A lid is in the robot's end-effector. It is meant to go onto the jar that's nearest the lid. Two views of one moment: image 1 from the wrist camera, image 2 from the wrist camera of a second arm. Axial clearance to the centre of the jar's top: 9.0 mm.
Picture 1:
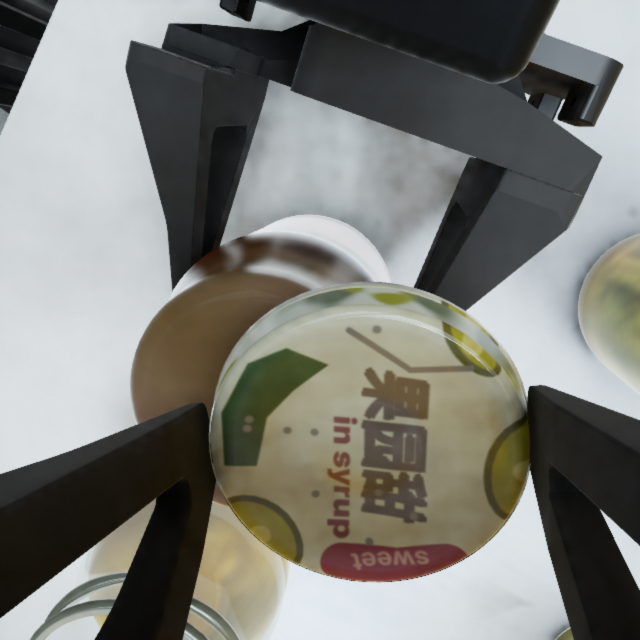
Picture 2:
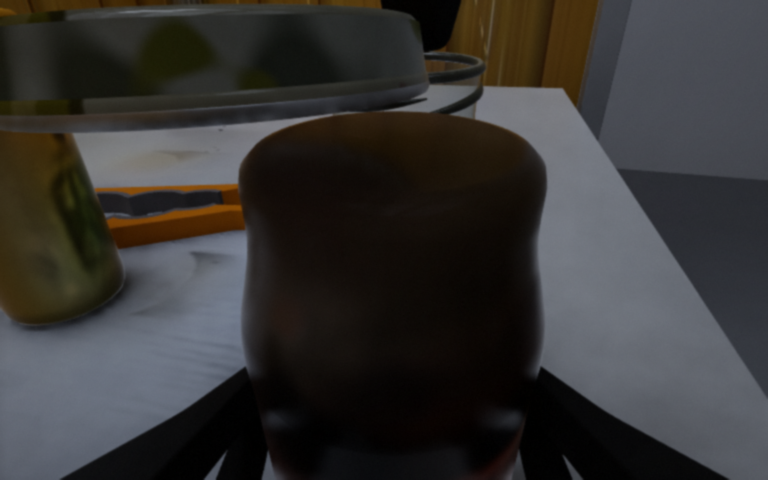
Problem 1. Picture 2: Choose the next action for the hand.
Swing the lid's tail end 7 degrees nearer to the camera, pivoting on its leading end. Shift the lid 24.6 mm to the right and 3.5 mm further from the camera. Then guide it straight on.
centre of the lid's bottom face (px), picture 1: [367, 429]
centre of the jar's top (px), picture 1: [247, 404]
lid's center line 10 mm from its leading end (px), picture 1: [365, 459]
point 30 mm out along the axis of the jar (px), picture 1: [207, 473]
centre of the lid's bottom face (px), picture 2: [233, 99]
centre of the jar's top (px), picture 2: [391, 141]
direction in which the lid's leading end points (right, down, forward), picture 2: [0.04, 0.92, 0.40]
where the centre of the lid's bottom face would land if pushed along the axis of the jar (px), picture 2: [243, 157]
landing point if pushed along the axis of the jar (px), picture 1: [368, 411]

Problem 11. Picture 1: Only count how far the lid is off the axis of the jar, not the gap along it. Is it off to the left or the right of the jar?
right
